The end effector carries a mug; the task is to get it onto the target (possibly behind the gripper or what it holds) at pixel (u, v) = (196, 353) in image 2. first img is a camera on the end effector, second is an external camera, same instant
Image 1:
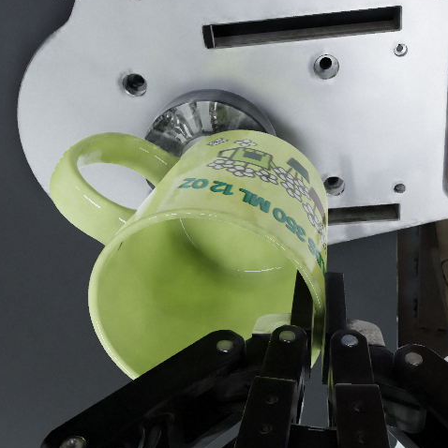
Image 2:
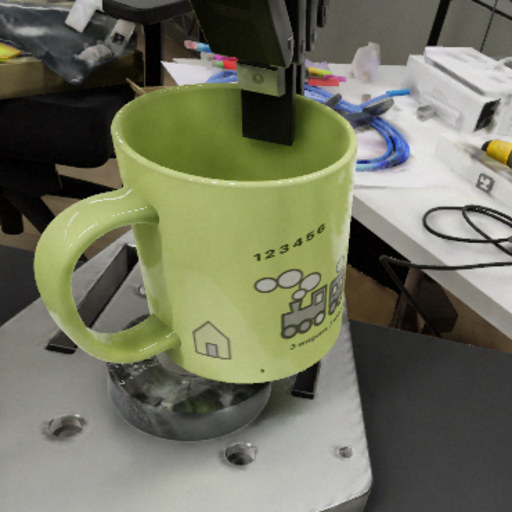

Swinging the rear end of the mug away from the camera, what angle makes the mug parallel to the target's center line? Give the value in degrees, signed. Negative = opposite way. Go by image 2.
2

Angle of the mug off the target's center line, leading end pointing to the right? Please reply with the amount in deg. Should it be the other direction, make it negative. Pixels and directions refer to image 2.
8

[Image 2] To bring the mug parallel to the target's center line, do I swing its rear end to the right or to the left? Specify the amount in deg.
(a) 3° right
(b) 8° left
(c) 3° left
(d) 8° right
d

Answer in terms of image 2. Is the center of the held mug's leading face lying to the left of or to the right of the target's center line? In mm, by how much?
Right, 22 mm

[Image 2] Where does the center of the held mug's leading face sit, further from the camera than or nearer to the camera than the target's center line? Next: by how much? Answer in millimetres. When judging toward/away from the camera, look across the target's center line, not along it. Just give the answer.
Further, 15 mm

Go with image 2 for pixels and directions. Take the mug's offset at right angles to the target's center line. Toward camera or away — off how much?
15 mm away from the camera.

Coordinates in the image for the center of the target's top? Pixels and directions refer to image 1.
(208, 166)

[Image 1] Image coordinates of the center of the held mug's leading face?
(246, 206)

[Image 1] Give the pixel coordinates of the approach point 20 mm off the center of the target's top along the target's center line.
(202, 185)

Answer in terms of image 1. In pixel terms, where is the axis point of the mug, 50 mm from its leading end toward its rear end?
(228, 255)

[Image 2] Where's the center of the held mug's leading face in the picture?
(251, 320)

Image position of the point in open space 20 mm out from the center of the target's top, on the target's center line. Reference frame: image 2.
(199, 319)

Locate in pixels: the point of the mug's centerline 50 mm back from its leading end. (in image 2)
(247, 231)

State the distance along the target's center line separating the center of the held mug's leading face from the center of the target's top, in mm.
11 mm

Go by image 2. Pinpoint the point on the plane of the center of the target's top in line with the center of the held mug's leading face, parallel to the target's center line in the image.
(249, 337)

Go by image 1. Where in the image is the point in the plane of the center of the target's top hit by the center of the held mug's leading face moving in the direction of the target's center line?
(248, 195)

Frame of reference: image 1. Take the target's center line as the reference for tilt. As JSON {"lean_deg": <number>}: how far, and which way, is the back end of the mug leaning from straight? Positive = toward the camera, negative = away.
{"lean_deg": 6}
